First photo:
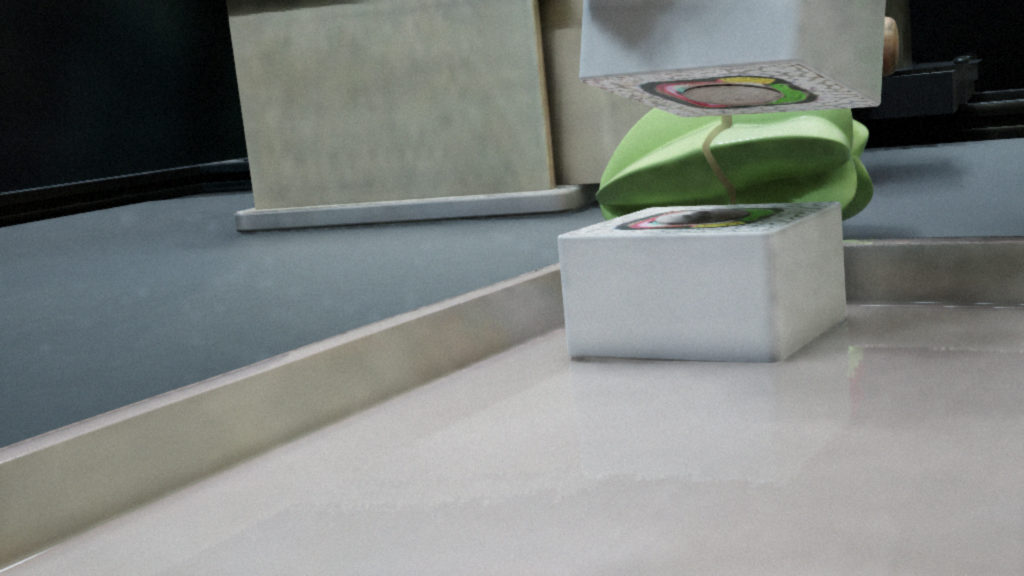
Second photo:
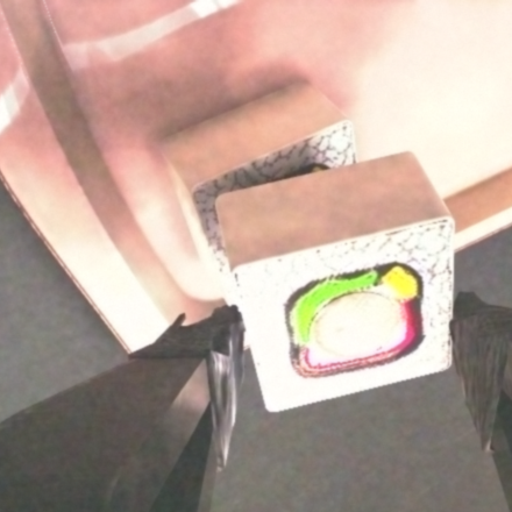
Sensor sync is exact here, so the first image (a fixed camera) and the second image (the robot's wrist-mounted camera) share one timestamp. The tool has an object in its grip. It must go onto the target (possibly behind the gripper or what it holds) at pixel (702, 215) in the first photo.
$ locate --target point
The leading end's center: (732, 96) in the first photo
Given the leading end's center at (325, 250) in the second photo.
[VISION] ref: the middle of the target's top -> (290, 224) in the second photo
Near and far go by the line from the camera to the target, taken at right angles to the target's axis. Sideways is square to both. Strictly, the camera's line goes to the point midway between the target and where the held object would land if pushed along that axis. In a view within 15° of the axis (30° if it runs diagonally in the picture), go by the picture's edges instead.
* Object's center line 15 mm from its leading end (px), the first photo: (736, 5)
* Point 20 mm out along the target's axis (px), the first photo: (693, 95)
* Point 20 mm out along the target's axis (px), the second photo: (332, 277)
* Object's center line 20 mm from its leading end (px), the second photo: (351, 320)
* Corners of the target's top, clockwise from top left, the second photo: (188, 189), (354, 117), (373, 252), (234, 318)
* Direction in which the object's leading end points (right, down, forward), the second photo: [-0.21, -0.69, 0.69]
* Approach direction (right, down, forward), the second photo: [-0.44, -0.62, 0.65]
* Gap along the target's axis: 19.2 mm
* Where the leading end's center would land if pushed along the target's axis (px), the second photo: (284, 200)
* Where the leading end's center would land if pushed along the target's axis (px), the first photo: (739, 213)

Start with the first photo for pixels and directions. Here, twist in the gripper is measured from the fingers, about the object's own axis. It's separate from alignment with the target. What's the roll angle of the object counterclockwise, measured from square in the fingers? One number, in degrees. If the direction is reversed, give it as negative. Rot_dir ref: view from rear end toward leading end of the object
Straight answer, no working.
6

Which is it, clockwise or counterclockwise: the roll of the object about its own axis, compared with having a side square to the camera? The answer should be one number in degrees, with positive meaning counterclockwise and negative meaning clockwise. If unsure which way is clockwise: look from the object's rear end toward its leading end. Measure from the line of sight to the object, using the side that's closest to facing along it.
-26

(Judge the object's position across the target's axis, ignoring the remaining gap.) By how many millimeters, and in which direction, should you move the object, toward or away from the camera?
2.4 mm away from the camera

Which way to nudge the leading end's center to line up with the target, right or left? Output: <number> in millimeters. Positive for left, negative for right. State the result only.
6.2

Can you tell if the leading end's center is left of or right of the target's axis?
Right

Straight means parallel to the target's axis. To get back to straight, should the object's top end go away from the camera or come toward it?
Toward

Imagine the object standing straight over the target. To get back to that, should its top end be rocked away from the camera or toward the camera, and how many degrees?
Toward the camera, 12 degrees.

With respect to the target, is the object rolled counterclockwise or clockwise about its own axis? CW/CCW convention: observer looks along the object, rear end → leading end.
Clockwise

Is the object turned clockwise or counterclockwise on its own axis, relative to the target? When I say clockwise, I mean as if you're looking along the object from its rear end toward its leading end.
Clockwise

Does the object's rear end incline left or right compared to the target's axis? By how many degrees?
Right, 7 degrees

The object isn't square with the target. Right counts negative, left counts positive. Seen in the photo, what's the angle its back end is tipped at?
-7°
